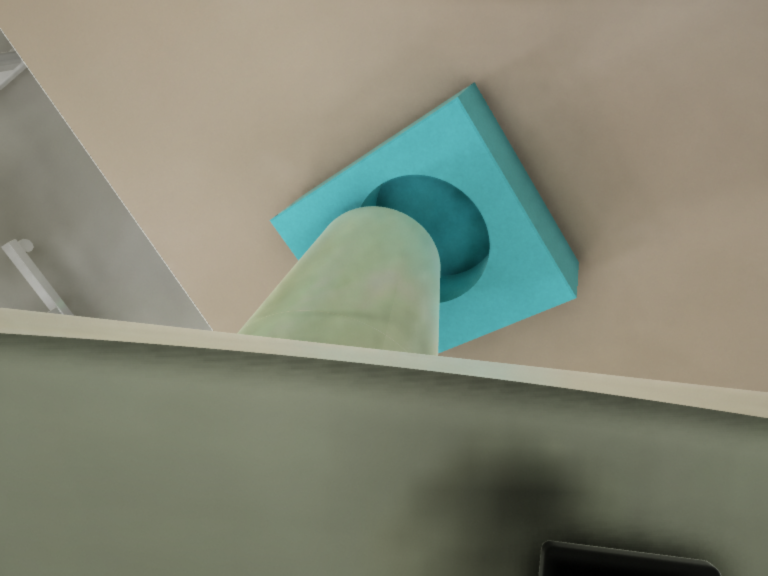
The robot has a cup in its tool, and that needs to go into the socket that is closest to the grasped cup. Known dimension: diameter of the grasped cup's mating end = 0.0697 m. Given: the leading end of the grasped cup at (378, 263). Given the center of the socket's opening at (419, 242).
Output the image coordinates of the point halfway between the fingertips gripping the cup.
(428, 471)

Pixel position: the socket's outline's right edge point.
(489, 251)

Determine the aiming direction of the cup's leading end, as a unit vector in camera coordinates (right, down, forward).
[0.17, -0.50, 0.85]

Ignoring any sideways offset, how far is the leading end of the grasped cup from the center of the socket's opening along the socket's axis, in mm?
11.6 mm

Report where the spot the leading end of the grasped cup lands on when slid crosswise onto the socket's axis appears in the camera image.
(413, 251)

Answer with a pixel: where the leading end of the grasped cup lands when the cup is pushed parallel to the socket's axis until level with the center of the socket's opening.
(385, 253)

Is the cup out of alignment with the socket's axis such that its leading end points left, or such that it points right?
left

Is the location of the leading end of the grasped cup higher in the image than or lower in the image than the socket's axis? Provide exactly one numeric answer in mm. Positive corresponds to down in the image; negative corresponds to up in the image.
9.3

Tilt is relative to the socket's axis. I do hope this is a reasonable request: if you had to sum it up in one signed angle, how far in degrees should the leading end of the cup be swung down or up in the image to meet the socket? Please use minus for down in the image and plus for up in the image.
-1.7°

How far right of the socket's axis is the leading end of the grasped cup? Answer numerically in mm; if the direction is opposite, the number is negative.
-18.9

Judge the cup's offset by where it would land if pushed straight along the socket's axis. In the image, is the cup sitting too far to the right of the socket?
No
